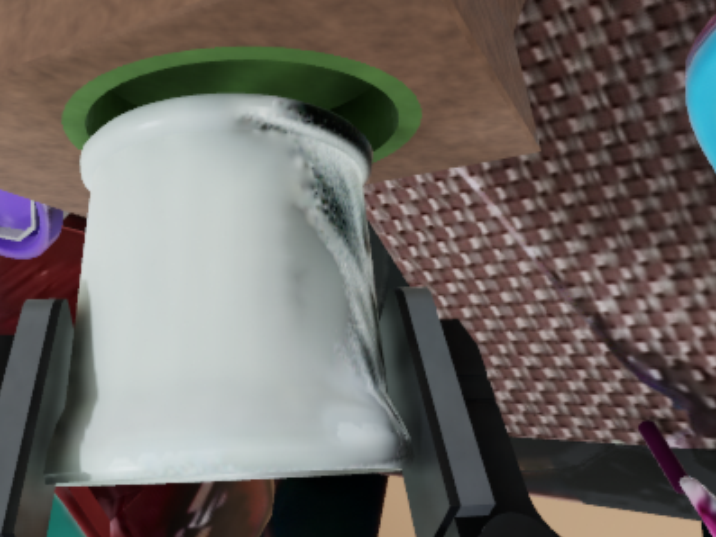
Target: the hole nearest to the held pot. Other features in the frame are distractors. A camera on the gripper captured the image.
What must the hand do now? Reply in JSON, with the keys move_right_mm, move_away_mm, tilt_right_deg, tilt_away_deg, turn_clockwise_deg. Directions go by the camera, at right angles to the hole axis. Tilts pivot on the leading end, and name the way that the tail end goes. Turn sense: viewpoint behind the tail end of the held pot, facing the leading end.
{"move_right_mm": 3.4, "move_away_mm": -9.2, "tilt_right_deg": 0, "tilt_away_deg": 4, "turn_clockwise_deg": 0}
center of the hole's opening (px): (242,132)
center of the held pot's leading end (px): (227,159)
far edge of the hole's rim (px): (241,182)
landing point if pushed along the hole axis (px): (227,148)
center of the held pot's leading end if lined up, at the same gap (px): (242,144)
